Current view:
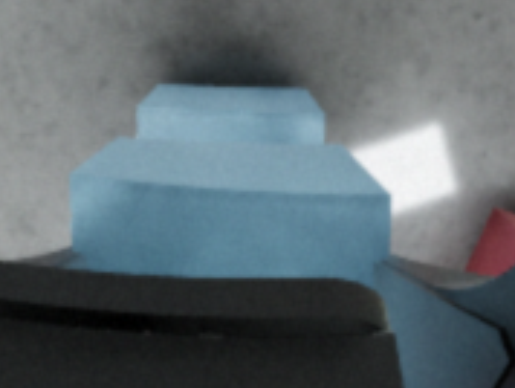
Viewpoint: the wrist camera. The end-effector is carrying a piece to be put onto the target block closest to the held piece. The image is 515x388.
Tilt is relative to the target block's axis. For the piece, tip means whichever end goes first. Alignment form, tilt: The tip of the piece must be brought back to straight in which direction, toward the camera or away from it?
The tip must be brought back 4° toward the camera.

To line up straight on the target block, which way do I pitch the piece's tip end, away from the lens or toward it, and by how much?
Toward the lens, 4°
